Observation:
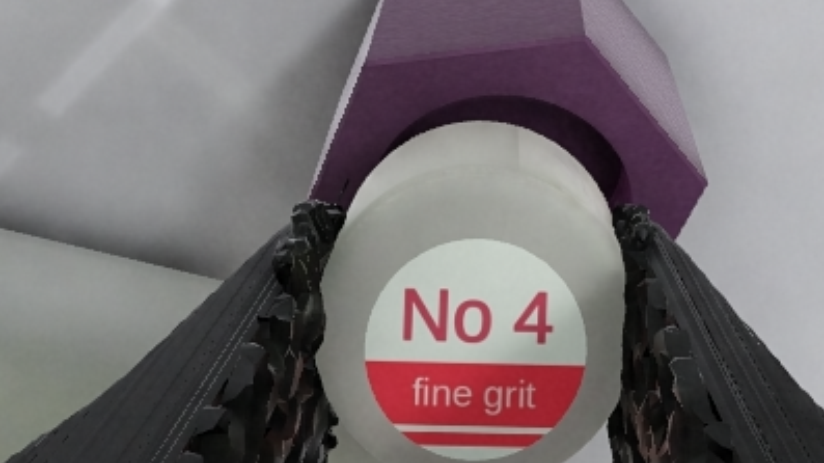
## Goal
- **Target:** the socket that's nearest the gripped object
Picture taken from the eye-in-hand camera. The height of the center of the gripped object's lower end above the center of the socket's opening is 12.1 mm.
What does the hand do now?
Swing the gripped object's back end 19° away from the camera, pivoting on its leading end. Move the gripped object 2 mm right and 3 mm away from the camera. Then slide it straight in.
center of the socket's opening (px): (500, 210)
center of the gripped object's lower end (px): (479, 259)
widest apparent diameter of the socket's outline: 264 px
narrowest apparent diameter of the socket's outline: 220 px
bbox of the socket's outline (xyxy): [369, 95, 632, 315]
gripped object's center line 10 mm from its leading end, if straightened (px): (476, 328)
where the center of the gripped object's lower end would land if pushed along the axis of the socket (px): (482, 191)
